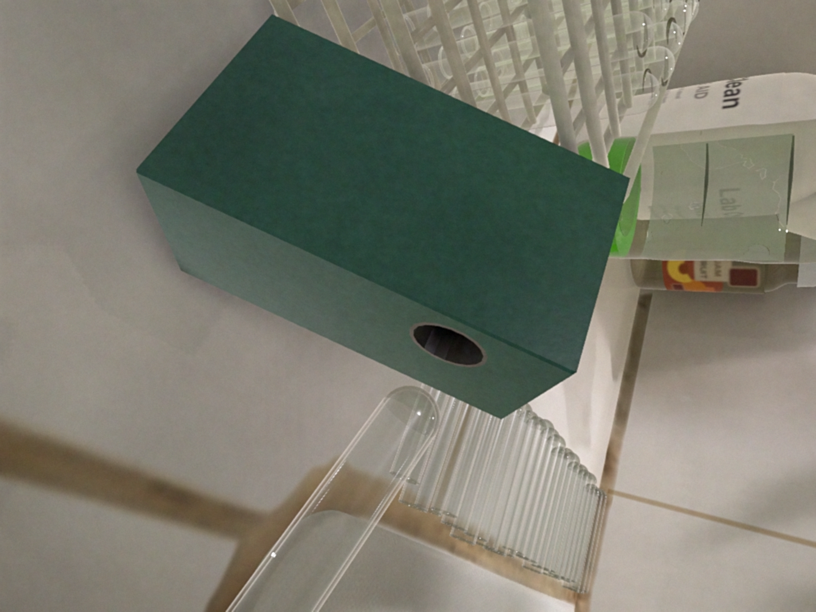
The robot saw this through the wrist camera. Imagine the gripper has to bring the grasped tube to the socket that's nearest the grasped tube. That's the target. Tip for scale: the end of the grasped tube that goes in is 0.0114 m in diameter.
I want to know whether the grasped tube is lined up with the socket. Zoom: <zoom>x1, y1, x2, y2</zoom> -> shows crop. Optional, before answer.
<zoom>230, 252, 590, 612</zoom>
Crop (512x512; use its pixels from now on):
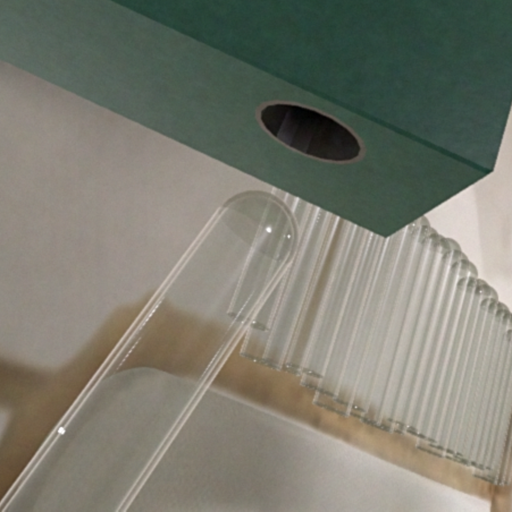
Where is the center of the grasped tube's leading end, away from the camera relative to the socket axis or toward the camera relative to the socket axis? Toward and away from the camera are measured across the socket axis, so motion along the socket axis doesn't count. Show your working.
Leading end at [279, 200], socket at [309, 133]
Gap along the axis ≈ 8.8 mm
Pushed straight in, it lands at [303, 142]
Its miss has a component of 10.7 px away from the camera
Scale that way ≈ 3.02 px/mm
Offset = 10.7 / 3.02 = 3.5 mm
Answer: Away
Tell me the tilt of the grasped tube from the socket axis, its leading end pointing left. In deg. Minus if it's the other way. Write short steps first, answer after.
Leading end at [279, 200]
30 mm back along its center line: [132, 408]
If it were straight, that would be at [180, 437]
The difference has a component of 55.7 px left
At about 8.94 px/mm, that's 55.7 / 8.94 = 6.2 mm
Its back end leans asin(6.2 / 30) = 12° that way, so its leading end points right
Answer: -12
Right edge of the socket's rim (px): [359, 154]
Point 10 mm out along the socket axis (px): [281, 201]
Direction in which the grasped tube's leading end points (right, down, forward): [0.57, -0.72, 0.41]
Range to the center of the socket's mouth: 9.8 cm
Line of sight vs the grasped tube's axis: 72 degrees
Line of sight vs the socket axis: 66 degrees
